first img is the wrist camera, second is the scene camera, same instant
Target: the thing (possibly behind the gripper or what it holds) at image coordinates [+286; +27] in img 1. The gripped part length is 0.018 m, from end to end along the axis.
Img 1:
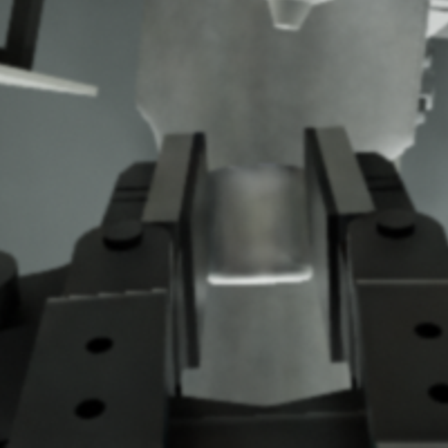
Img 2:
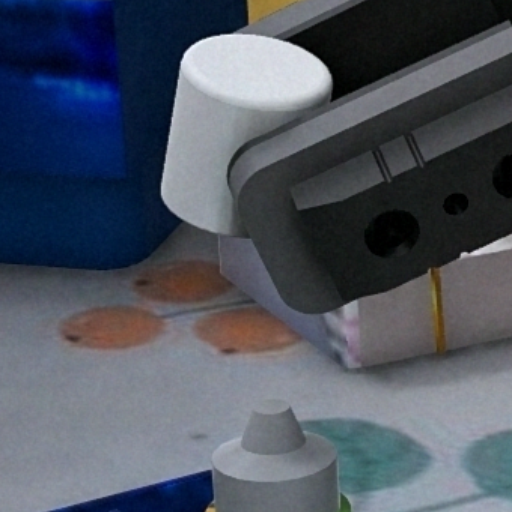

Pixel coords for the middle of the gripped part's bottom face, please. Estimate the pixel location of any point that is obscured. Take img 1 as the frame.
[255, 172]
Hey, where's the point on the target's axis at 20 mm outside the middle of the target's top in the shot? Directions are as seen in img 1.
[272, 140]
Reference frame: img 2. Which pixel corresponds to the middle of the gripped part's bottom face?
[235, 202]
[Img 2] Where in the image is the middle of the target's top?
[271, 406]
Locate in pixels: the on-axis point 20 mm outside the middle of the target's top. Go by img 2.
[261, 252]
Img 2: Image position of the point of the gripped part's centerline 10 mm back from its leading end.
[247, 128]
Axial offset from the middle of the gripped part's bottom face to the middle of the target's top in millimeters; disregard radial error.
26 mm
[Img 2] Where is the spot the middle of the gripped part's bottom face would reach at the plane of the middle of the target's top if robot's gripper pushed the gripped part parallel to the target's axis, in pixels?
[248, 402]
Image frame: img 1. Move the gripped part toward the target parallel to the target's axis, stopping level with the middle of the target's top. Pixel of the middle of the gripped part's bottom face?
[274, 27]
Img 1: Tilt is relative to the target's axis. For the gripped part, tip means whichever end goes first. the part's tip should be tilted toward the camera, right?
yes
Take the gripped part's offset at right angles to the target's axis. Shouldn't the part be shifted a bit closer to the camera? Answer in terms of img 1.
Yes
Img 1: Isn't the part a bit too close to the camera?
No
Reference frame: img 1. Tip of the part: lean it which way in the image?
Right
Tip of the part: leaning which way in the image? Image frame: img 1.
Left
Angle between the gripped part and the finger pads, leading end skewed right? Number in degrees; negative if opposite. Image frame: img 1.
0
